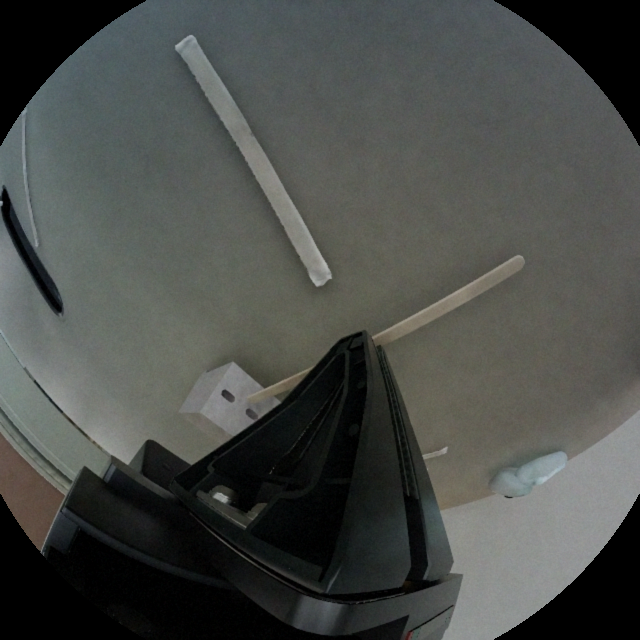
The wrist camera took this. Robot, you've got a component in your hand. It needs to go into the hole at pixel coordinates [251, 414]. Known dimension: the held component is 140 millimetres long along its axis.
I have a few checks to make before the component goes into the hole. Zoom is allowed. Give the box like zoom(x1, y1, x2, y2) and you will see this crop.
zoom(220, 350, 320, 450)
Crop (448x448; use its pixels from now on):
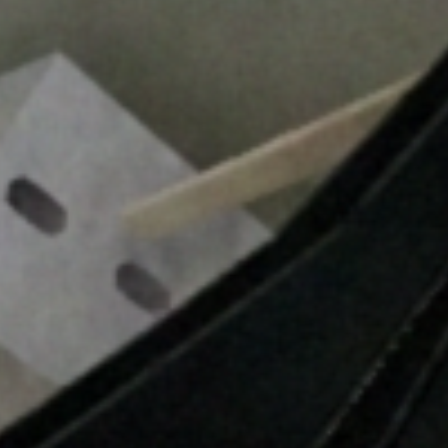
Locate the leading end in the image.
x=128, y=228
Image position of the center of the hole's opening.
x=143, y=289
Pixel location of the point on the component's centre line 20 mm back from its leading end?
x=235, y=182
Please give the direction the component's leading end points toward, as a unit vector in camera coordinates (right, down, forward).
[-0.77, 0.46, 0.45]
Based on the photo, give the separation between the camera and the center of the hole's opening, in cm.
14.5 cm
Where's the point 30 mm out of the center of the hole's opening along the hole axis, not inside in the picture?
x=288, y=280
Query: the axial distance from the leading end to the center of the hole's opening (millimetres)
4.2
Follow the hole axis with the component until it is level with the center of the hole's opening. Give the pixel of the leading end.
x=112, y=230
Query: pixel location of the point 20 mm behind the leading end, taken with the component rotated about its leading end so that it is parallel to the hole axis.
x=220, y=215
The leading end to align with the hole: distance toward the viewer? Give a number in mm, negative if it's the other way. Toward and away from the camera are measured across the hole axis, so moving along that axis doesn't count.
-3.5
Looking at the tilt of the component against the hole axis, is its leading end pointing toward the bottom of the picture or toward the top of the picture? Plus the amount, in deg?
10 degrees down
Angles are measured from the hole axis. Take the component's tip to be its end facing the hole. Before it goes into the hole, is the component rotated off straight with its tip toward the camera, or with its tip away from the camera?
It's rotated with its tip toward the camera.
